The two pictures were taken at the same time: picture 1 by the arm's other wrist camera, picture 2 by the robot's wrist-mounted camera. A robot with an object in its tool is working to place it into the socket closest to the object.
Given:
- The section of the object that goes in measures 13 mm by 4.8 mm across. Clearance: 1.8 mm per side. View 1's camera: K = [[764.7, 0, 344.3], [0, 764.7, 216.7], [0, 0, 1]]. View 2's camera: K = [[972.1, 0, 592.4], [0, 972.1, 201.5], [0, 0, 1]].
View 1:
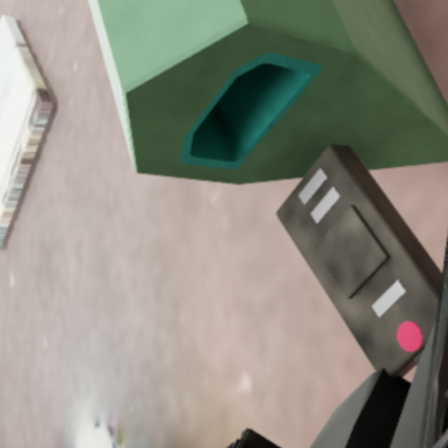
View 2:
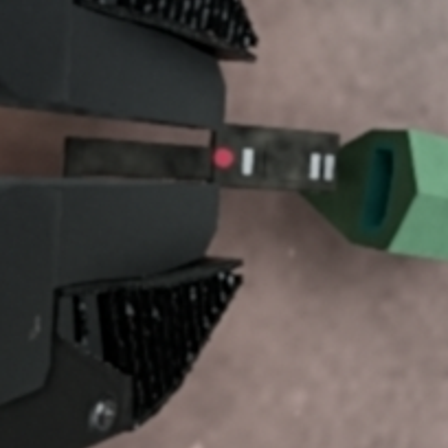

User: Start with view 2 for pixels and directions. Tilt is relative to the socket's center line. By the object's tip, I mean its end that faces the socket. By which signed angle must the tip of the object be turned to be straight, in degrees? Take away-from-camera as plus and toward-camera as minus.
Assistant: +9°

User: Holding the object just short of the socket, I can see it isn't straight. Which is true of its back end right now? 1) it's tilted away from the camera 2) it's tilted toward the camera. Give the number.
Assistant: 1

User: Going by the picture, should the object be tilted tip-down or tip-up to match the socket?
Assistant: tip-down

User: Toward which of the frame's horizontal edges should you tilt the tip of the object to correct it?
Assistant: Toward the bottom edge

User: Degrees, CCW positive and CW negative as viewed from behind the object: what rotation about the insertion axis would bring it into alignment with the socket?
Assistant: 2°

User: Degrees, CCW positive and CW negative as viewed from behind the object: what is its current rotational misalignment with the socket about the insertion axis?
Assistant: -2°

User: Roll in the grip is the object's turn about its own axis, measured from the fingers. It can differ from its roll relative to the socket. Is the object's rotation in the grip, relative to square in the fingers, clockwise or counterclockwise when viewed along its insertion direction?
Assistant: Clockwise

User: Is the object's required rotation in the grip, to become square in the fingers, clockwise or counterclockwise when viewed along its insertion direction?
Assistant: Counterclockwise

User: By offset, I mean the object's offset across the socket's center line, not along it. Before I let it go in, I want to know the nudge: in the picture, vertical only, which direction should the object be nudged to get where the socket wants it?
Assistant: Down

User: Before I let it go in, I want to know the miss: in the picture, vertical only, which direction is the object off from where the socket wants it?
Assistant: Up

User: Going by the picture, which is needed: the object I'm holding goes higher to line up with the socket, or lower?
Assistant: lower

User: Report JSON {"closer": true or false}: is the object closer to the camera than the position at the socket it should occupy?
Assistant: {"closer": false}
